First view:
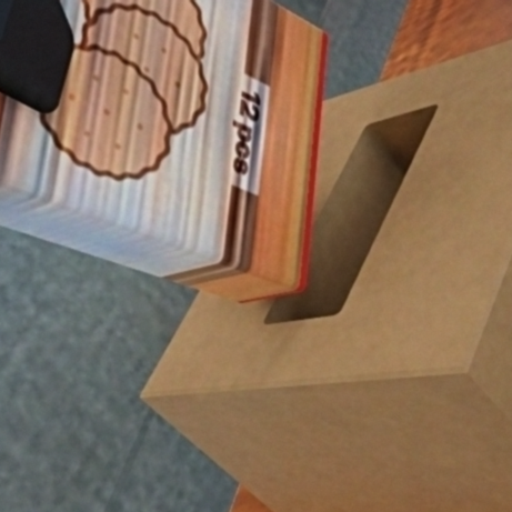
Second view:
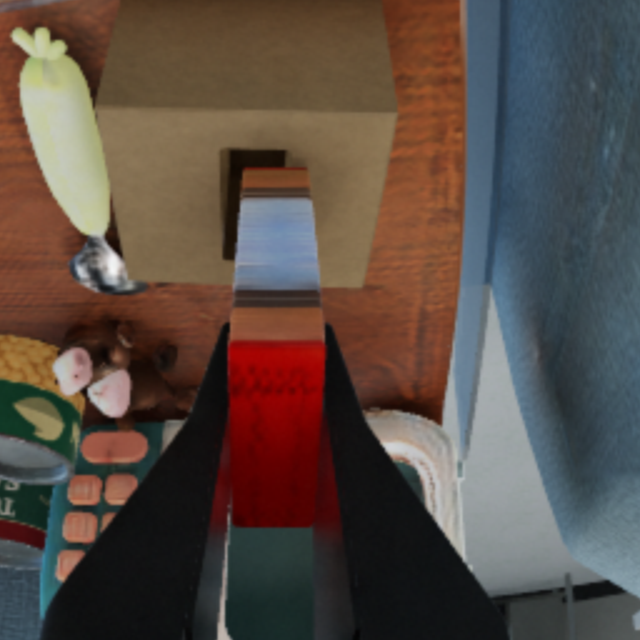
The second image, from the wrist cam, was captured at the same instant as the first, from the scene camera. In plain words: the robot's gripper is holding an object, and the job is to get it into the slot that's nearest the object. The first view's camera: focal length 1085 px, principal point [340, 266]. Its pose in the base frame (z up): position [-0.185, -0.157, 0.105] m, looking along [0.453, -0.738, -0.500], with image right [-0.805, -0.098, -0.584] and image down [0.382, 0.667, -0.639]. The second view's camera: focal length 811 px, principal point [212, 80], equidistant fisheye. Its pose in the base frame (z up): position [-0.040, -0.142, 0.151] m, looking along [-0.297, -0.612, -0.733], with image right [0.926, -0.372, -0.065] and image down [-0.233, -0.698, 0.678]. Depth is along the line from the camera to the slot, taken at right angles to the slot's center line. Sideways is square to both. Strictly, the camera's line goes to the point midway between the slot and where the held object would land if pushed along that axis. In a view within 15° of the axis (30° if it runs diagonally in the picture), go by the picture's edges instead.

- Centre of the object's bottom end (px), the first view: [286, 167]
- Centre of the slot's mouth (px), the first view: [353, 210]
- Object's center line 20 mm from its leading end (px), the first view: [197, 127]
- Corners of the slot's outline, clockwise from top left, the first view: [365, 124], [439, 103], [339, 314], [261, 325]
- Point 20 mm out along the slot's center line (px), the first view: [285, 131]
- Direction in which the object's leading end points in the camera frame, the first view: [0.69, 0.27, 0.68]
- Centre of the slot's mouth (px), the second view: [254, 210]
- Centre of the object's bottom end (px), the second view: [275, 248]
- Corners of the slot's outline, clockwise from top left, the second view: [218, 148], [292, 150], [284, 262], [222, 260]
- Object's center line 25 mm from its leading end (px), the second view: [275, 301]
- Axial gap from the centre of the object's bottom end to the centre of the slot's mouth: 13 mm
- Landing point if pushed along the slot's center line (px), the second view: [276, 210]
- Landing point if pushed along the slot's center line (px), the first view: [329, 216]
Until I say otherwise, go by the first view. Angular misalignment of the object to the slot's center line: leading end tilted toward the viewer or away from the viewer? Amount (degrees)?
16° away
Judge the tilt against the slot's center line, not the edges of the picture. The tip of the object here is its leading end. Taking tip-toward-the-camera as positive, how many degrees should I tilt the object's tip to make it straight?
16 degrees
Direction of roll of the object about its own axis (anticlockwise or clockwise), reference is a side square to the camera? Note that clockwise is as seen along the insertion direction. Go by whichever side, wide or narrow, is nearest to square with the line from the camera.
Anticlockwise
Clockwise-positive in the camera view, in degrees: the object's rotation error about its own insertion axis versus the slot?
-2°
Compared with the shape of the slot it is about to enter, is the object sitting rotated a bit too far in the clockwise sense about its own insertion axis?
No
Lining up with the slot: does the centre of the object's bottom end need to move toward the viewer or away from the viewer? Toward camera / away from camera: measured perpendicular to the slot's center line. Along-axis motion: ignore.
Toward
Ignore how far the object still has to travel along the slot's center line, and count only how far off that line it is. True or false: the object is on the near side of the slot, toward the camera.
False
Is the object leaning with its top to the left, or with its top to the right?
Top to the left
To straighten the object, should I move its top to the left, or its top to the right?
Top to the right
